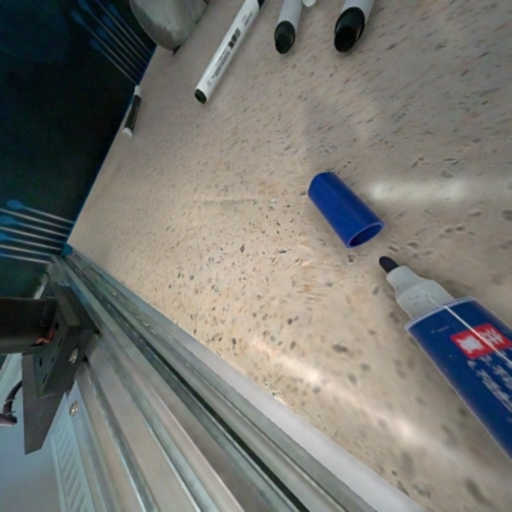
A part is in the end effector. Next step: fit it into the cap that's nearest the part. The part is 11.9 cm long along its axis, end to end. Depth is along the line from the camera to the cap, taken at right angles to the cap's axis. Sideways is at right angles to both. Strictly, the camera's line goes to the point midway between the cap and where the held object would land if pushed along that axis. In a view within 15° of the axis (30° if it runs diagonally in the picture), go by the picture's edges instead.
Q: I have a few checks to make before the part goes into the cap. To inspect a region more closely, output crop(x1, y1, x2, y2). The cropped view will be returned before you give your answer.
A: crop(280, 180, 440, 340)
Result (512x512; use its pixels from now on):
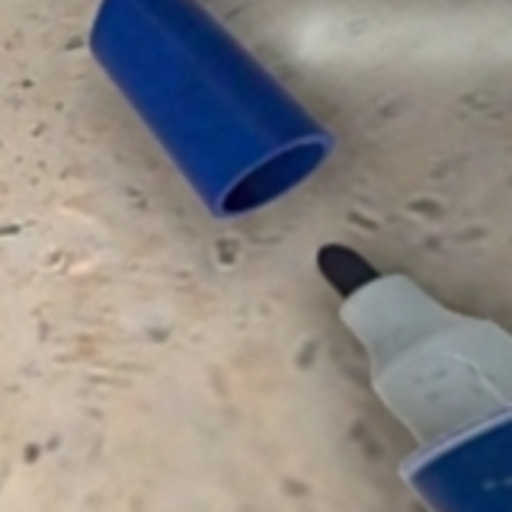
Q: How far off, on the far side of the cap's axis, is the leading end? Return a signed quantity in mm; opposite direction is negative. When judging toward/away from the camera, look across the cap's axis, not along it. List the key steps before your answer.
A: Leading end at [323, 247], cap at [271, 179]
Gap along the axis ≈ 8.7 mm
Pushed straight in, it lands at [276, 192]
Its miss has a component of 13.6 px further from the camera
Scale that way ≈ 2.68 px/mm
Offset = 13.6 / 2.68 = 5.1 mm
Answer: 5.1
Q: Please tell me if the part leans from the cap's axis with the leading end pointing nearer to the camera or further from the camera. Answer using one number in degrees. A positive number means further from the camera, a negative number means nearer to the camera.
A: 13
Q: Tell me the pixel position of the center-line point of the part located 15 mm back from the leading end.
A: [424, 350]
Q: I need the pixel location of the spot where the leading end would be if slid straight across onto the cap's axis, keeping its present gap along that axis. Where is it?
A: [321, 236]
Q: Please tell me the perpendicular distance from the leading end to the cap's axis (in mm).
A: 5.1 mm
